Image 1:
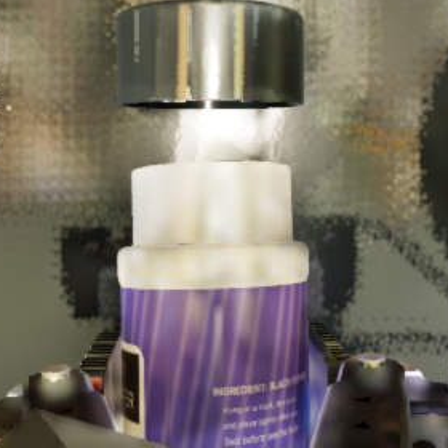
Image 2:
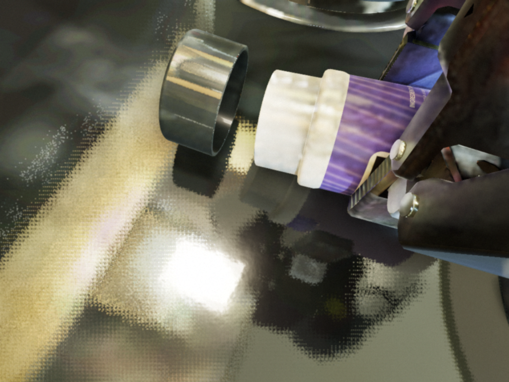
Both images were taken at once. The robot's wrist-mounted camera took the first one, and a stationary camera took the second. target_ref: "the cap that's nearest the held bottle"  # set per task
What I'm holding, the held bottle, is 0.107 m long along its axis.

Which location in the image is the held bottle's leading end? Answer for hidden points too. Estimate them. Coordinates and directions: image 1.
(211, 170)

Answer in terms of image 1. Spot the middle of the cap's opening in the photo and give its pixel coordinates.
(210, 105)

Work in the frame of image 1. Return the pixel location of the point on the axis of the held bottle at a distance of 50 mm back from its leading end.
(216, 379)

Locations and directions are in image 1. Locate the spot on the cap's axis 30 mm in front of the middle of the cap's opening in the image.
(210, 229)

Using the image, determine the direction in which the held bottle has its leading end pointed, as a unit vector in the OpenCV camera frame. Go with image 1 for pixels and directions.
[-0.03, -1.00, 0.08]

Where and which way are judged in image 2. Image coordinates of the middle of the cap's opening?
(230, 104)

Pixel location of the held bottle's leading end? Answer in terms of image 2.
(266, 119)

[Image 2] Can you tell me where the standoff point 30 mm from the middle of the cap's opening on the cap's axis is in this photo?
(301, 128)

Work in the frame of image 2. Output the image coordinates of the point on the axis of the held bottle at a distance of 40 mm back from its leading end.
(365, 141)

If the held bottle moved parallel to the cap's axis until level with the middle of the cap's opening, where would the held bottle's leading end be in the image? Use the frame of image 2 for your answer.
(230, 106)

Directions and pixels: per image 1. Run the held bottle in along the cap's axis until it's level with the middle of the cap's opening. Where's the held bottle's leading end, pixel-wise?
(211, 105)

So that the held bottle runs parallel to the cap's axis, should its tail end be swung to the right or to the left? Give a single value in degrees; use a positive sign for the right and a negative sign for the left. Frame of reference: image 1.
-1.2

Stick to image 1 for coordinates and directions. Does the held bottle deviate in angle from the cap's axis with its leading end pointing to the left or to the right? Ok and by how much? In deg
left, 1.2°

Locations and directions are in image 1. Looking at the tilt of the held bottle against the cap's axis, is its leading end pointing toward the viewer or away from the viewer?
away

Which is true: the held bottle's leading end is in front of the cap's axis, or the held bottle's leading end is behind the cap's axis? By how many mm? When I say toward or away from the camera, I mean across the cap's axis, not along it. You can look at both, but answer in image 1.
behind, 2 mm

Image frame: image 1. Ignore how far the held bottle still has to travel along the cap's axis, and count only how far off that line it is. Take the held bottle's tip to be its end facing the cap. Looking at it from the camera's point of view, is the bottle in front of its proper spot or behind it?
behind

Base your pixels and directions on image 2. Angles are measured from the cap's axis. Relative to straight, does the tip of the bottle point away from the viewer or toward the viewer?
away

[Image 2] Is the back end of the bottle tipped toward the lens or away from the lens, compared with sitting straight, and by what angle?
Toward the lens, 6.8°
